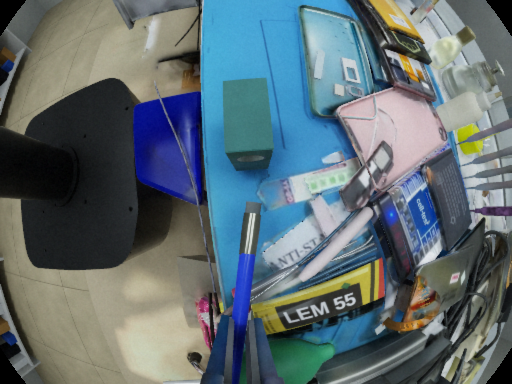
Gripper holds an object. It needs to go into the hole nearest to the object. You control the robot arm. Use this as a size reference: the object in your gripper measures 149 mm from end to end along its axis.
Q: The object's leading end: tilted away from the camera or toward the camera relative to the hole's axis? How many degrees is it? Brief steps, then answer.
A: If it were straight, the object would be seen about 89° from end-on
It's seen about 83° from end-on
Its rear end leans 89 - 83 = 6° toward the camera, so its leading end points away from the camera
Answer: away, 6°
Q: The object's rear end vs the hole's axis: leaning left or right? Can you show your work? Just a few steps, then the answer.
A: Leading end at [253, 202]
50 mm back along its center line: [242, 294]
If it were straight, that would be at [260, 290]
The difference has a component of 17.7 px left
At about 1.83 px/mm, that's 17.7 / 1.83 = 9.7 mm
Its rear end leans asin(9.7 / 50) = 11° that way, so its leading end points right
Answer: left
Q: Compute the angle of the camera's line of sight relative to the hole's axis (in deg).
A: 77°
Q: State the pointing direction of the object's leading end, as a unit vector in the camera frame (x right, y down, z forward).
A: [0.12, -0.98, 0.18]
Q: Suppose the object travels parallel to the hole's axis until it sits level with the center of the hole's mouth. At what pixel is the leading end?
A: [250, 157]
